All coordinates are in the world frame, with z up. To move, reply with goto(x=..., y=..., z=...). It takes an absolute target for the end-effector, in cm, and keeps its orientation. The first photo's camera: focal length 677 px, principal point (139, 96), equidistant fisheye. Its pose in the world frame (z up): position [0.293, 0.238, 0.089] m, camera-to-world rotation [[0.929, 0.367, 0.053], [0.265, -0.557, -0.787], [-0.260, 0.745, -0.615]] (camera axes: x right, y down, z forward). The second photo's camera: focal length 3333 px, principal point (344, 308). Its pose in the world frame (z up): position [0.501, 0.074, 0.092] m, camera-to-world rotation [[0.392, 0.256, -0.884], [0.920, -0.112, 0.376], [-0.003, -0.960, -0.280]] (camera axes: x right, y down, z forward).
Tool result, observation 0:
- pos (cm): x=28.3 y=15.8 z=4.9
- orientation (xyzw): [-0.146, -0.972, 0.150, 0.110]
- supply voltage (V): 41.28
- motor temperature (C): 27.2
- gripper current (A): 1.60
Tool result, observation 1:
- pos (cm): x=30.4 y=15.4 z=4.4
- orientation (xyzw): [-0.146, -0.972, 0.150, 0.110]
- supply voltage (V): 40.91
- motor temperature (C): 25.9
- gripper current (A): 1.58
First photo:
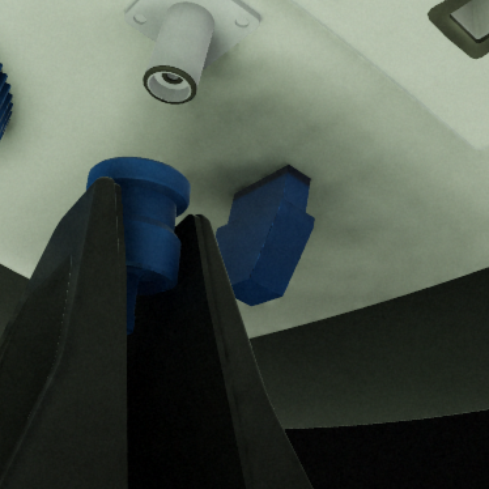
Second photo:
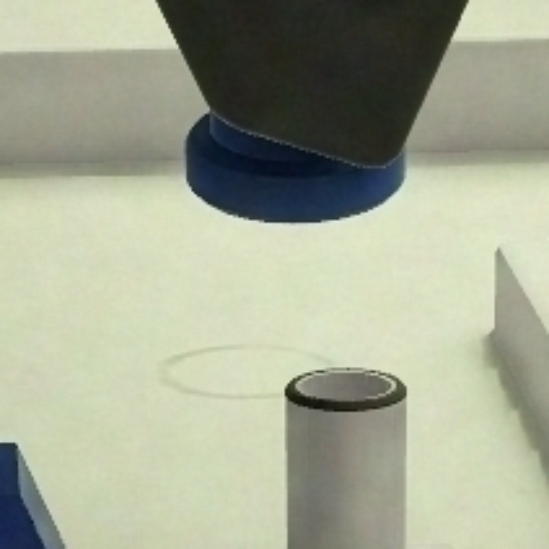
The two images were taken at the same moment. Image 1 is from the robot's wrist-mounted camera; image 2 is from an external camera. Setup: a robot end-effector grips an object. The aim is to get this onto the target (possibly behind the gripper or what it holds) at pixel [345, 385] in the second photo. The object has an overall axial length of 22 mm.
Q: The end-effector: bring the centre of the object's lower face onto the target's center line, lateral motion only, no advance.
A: goto(x=30.4, y=15.8, z=4.4)

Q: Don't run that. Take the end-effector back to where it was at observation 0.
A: goto(x=28.3, y=15.8, z=4.9)
